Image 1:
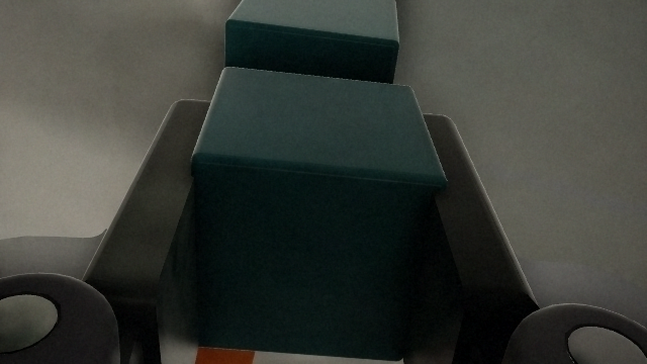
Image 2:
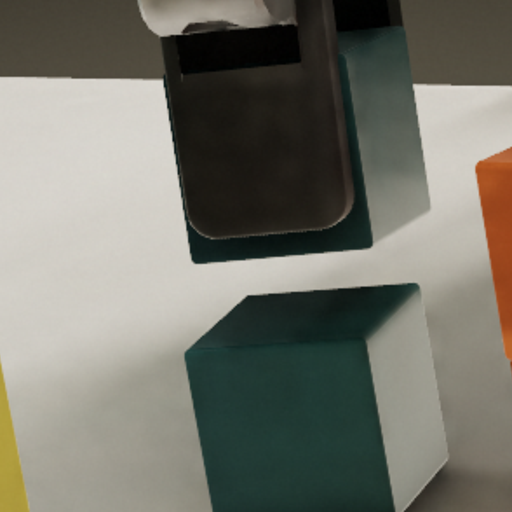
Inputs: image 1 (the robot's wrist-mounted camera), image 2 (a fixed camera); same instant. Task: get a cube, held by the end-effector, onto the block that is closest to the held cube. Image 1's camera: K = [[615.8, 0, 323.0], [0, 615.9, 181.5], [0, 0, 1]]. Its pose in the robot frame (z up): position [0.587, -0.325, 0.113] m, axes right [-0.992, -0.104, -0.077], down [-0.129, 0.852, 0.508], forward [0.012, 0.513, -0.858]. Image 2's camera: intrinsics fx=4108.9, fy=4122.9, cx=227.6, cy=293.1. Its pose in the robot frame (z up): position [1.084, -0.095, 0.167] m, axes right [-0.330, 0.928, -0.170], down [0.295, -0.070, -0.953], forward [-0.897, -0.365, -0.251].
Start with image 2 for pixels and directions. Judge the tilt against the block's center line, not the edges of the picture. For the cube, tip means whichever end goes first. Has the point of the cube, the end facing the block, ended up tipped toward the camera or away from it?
Toward the camera

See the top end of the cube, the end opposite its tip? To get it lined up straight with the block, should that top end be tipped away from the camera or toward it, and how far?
Toward the camera, 5 degrees.

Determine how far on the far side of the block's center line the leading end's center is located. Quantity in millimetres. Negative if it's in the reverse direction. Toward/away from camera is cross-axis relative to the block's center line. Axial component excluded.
+0.9

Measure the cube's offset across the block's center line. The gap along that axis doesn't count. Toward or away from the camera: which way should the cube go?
Toward the camera

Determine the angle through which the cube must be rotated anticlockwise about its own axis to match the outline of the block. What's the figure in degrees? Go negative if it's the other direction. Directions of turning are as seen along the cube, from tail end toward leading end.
+1

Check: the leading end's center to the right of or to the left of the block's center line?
Right

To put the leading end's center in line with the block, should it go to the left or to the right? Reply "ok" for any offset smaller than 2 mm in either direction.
Left
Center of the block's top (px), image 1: (304, 112)
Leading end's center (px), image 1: (309, 158)
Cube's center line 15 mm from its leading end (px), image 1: (308, 217)
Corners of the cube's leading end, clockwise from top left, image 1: (223, 63), (413, 84), (382, 239), (217, 224)
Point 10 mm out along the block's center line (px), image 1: (297, 141)
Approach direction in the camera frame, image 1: [0.08, -0.51, 0.86]
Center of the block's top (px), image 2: (302, 315)
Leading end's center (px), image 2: (313, 239)
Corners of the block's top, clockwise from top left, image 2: (179, 351), (244, 293), (422, 280), (364, 338)
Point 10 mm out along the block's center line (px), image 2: (290, 243)
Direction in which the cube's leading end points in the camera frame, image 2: [0.15, 0.97, 0.16]
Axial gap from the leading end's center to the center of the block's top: 9.8 mm
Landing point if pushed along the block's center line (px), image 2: (325, 309)
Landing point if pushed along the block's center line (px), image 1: (315, 129)

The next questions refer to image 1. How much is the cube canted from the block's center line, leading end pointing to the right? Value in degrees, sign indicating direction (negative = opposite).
-5

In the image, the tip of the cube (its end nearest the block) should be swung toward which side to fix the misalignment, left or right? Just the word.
right
